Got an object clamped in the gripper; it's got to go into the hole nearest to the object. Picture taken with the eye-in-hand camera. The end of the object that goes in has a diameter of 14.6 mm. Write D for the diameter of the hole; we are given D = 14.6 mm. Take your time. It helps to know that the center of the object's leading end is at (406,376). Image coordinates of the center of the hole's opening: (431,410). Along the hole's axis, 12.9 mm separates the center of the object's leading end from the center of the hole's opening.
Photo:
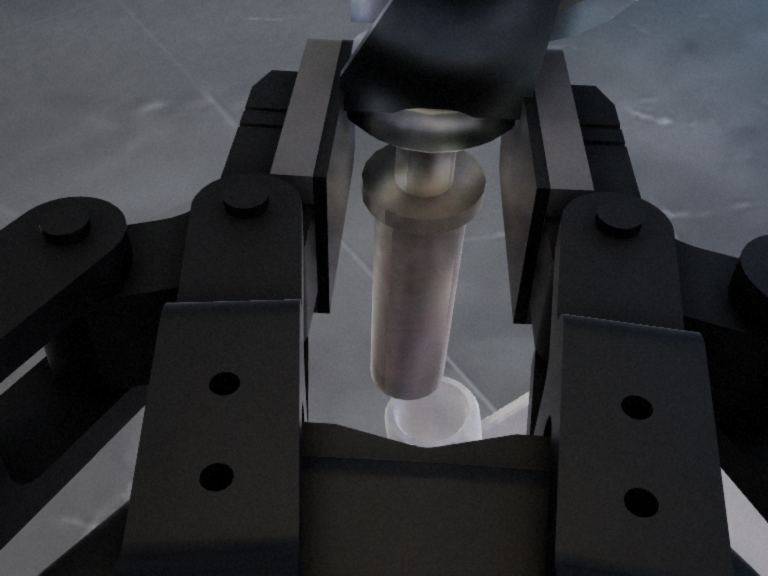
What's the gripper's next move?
Tilt the object's rear end 9° left and 5° farther from the camera, pivoting on its leading end. Move the object 4.1 mm right and 0.8 mm farther from the camera. Then push it straight in.
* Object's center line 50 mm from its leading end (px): (428,193)
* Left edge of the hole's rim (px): (395,414)
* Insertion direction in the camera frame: [0.11, 0.71, 0.70]
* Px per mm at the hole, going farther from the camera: 3.8
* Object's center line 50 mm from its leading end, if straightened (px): (377,178)
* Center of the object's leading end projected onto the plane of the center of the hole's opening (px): (412,415)
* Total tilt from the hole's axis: 10°
